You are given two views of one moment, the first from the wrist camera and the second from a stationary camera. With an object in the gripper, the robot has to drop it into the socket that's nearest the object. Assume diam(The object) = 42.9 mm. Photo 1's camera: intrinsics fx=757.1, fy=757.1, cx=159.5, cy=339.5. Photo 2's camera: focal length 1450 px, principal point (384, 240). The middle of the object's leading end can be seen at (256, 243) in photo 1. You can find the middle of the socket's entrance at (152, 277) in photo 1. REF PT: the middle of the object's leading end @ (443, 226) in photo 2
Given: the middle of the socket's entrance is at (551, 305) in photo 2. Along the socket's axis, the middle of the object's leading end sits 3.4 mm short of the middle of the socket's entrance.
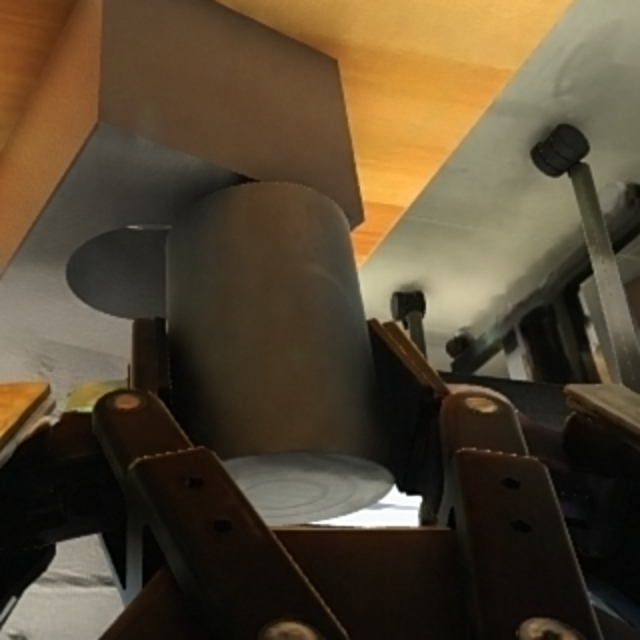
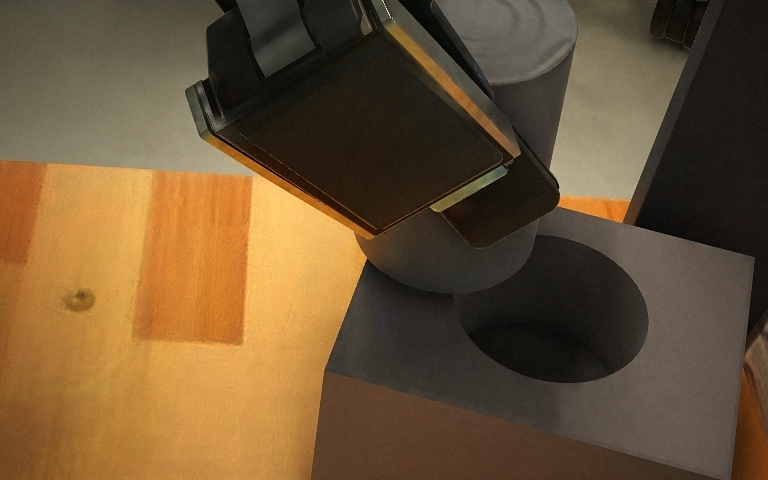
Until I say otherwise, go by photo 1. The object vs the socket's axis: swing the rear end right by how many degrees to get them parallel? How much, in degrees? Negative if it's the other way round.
0
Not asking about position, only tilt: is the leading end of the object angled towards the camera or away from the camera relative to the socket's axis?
Away
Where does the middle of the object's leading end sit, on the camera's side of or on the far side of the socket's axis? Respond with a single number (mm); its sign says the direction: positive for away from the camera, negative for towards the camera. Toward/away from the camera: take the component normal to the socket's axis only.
-17.6
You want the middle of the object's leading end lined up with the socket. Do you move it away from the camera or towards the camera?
Away
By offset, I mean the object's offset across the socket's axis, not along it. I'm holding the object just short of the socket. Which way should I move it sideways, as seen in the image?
Left.
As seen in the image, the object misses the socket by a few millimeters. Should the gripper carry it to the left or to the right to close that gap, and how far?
To the left, 26.0 mm
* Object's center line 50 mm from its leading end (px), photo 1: (276, 440)
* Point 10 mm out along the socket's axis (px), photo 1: (152, 310)
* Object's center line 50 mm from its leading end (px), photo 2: (467, 59)
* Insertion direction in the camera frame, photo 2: [-0.11, 0.69, 0.71]
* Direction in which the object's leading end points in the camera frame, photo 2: [-0.07, 0.69, 0.72]
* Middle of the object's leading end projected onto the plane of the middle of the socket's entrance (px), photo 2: (441, 236)
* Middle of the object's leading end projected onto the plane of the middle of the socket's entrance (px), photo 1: (255, 231)
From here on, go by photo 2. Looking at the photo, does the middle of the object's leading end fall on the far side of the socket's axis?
Yes
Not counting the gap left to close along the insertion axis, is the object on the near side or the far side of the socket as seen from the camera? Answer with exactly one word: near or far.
far
